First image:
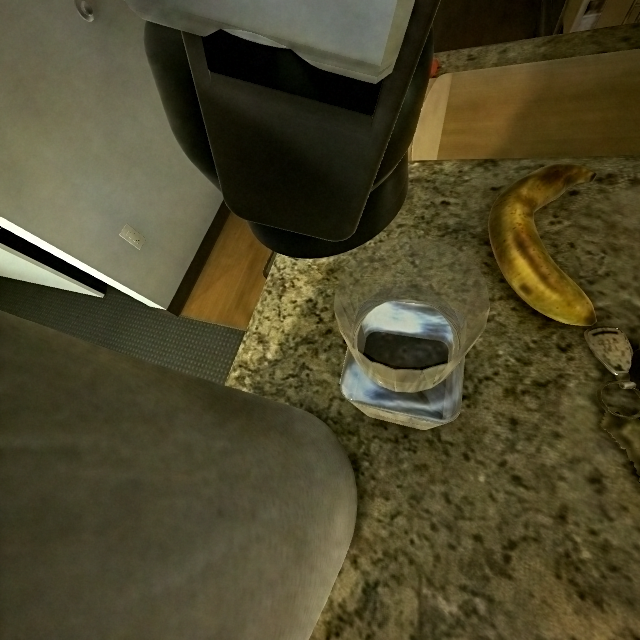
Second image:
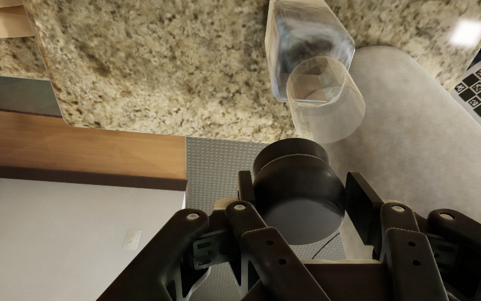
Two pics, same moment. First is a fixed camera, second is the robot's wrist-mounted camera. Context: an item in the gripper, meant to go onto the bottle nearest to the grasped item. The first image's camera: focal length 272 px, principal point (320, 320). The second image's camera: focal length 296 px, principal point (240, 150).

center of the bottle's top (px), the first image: (405, 295)
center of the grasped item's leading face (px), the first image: (322, 190)
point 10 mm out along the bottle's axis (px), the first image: (407, 277)
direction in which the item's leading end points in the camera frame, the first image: [0.23, 0.38, 0.90]
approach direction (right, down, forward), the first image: [0.25, 0.39, 0.89]
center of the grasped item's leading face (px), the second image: (290, 167)
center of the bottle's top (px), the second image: (329, 117)
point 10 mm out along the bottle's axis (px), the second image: (333, 127)
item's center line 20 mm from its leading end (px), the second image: (295, 191)
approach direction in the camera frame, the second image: [0.00, -0.66, 0.75]
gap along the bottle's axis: 18.7 mm
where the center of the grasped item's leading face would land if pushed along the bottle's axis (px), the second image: (287, 148)
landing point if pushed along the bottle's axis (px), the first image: (335, 233)
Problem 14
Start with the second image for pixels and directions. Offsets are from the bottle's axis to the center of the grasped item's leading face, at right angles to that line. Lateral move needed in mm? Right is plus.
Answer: 30.5 mm
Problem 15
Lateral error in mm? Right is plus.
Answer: -30.5 mm
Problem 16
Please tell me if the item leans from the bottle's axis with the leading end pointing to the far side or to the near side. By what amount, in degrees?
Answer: 1° to the far side
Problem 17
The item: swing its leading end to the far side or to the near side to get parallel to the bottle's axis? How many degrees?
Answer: 1° to the near side
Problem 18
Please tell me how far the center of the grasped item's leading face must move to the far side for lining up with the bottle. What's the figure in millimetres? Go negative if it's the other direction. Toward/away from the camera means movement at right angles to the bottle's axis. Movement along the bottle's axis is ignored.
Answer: -15.7
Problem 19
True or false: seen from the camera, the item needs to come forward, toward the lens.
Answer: True
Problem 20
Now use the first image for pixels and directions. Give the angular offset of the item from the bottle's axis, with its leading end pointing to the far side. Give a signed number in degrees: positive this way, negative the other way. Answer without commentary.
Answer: 1
